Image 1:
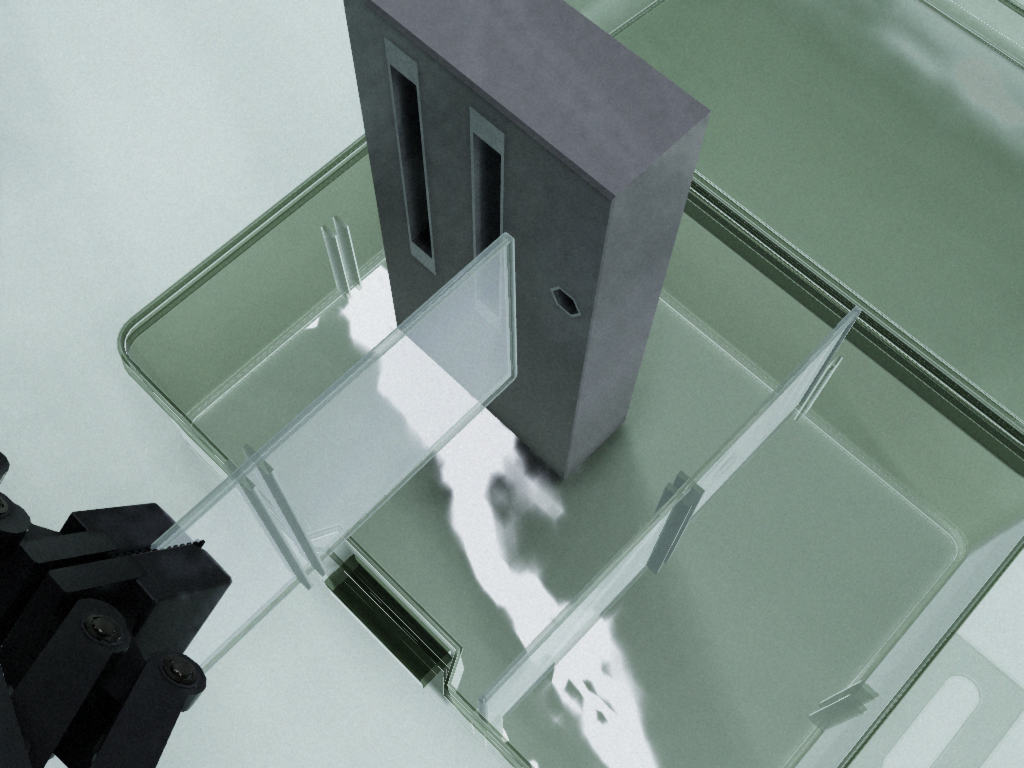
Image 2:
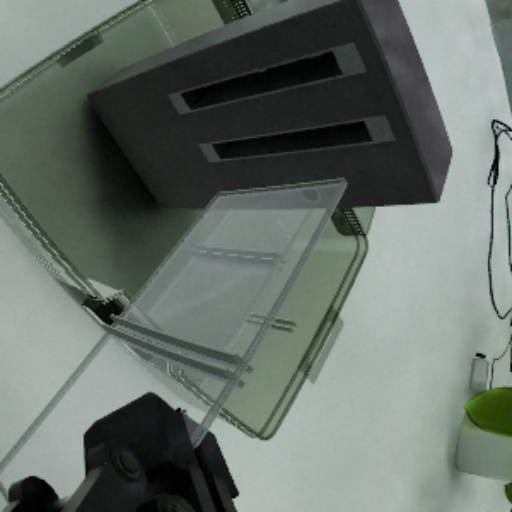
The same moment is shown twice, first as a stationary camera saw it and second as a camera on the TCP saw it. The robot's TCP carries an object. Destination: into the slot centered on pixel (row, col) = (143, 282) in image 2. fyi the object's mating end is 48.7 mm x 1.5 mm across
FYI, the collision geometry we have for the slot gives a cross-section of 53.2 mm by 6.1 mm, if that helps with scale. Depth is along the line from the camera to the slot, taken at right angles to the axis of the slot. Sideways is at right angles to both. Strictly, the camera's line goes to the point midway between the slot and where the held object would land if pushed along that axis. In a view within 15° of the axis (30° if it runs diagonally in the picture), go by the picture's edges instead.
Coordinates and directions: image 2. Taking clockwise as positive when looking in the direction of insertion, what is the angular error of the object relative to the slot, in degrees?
-3°

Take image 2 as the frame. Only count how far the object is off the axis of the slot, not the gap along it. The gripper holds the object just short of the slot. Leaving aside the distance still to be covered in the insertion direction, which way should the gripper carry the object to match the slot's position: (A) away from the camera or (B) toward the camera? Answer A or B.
B

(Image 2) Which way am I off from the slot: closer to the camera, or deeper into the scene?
Deeper into the scene.

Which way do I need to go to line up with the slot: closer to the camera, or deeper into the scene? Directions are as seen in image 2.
Closer to the camera.

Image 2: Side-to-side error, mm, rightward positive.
5.9 mm

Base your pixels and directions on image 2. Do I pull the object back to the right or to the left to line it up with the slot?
left
